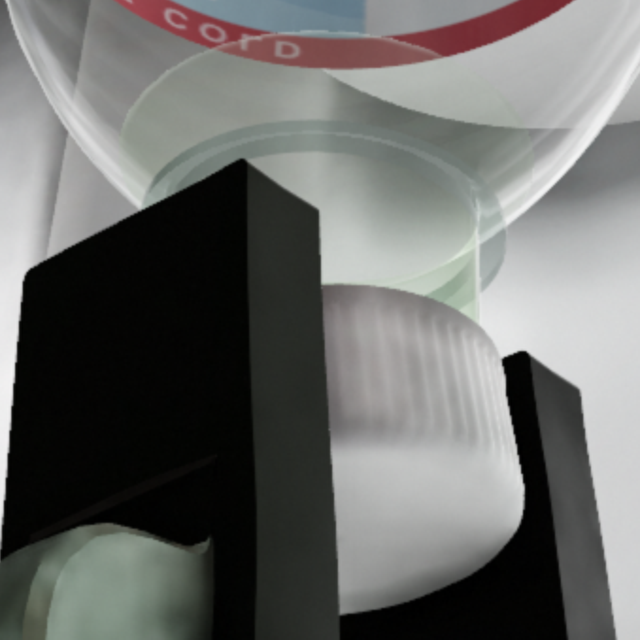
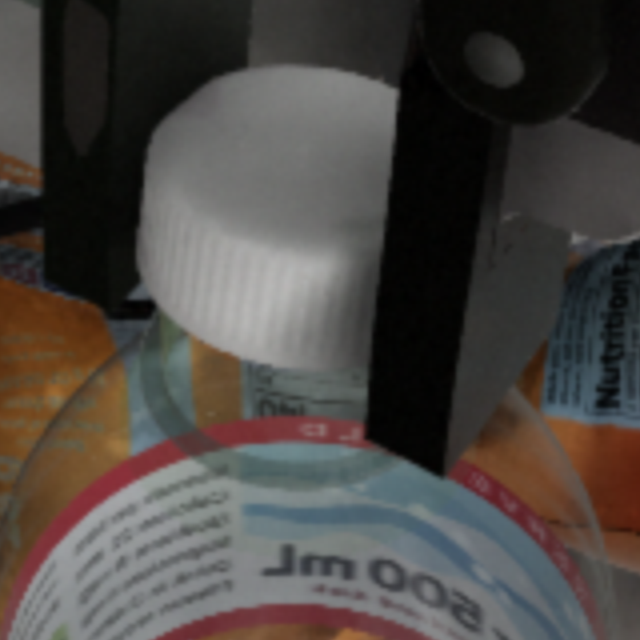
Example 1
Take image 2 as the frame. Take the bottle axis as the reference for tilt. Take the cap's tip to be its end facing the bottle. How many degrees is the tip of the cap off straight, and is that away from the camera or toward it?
6°, toward the camera
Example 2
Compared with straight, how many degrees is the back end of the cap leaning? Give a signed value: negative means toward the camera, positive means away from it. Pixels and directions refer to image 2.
+6°
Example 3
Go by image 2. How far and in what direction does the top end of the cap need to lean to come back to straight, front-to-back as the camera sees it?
6° toward the camera
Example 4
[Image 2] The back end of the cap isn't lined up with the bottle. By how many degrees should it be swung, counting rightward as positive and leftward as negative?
-7°
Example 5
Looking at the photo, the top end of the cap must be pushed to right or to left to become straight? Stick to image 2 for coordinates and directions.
left
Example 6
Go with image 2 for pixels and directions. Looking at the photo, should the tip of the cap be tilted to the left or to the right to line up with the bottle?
To the right.
